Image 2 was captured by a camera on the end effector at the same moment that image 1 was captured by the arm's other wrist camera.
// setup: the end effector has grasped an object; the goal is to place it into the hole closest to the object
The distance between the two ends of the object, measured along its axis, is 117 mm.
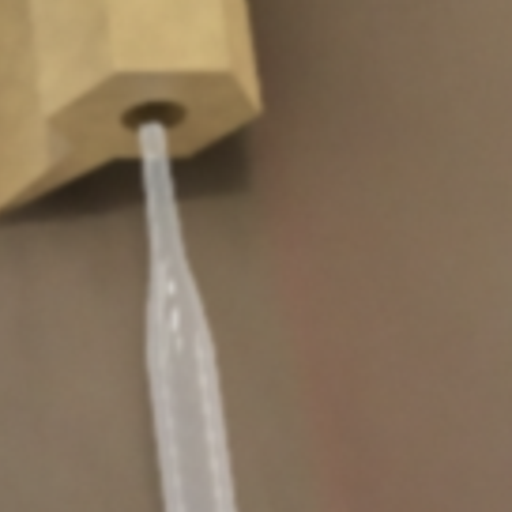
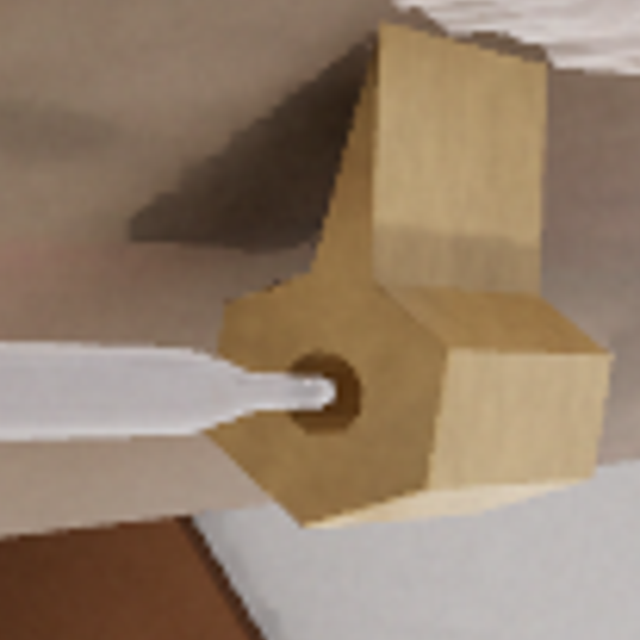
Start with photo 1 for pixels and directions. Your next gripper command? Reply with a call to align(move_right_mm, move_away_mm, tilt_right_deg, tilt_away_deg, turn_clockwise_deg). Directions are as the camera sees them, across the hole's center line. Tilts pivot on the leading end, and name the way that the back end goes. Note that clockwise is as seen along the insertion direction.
align(0.5, 0.1, 0, 0, 0)
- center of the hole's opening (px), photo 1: [154, 116]
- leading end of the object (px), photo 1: [151, 128]
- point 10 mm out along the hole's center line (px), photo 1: [164, 199]
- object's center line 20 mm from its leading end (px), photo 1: [172, 297]
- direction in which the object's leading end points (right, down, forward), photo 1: [-0.12, -0.95, 0.28]
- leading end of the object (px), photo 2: [320, 391]
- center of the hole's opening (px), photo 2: [322, 393]
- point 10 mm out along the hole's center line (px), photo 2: [273, 393]
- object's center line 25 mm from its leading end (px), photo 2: [189, 391]
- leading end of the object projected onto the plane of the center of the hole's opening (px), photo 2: [327, 391]
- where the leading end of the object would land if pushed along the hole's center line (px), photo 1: [149, 116]

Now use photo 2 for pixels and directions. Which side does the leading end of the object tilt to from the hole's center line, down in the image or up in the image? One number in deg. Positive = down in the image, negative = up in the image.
0
